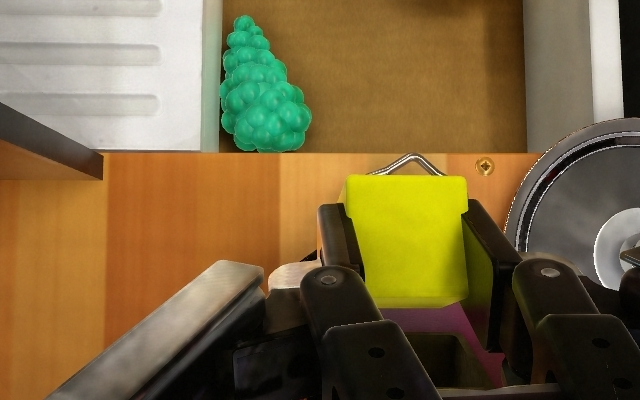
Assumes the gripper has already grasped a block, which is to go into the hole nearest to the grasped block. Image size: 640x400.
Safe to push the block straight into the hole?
Not yet. Swing the block's tail end 5.1° to the right and 25.1° nearer to the camera, pivoting on its leading end. Shift the block 3.0 mm to the right and 6.8 mm further from the camera. Then slide it straight in.
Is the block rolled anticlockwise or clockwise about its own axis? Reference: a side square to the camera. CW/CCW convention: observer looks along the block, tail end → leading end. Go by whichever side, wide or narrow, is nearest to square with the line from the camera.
Anticlockwise
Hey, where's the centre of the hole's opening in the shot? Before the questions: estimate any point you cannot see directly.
x=409, y=358
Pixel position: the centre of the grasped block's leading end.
x=400, y=303
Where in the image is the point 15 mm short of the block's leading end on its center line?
x=398, y=243
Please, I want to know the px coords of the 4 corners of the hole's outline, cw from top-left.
x=344, y=334, x=455, y=335, x=486, y=387, x=354, y=386
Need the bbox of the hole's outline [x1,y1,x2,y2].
[344, 334, 486, 387]
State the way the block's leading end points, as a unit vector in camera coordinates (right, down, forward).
[0.01, 0.97, -0.25]
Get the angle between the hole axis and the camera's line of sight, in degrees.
66.0°
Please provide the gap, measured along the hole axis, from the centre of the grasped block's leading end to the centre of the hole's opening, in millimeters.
17.4 mm
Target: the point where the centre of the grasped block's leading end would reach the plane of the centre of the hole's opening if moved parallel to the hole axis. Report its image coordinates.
x=397, y=368
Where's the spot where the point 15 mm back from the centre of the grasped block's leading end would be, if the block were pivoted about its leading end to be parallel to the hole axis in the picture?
x=403, y=244
